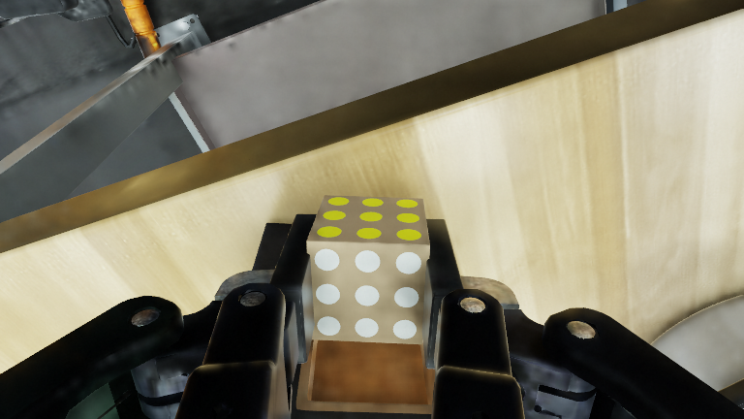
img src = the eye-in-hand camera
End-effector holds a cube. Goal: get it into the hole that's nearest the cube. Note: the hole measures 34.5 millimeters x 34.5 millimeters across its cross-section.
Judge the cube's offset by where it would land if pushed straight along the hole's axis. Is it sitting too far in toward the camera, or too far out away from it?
Too far out away from it

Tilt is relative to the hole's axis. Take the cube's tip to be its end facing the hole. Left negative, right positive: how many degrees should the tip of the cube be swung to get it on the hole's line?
-4°

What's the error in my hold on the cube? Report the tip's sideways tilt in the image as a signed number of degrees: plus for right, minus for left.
4°

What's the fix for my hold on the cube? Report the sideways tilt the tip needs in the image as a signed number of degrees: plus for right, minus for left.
-4°

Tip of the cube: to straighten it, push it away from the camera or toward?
Away

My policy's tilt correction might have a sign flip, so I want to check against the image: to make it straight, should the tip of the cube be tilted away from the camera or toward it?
The tip should be tilted away from the camera.

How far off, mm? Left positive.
2.5 mm

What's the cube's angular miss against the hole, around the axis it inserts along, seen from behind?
4 degrees clockwise

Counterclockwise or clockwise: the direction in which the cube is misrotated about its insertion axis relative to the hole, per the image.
clockwise
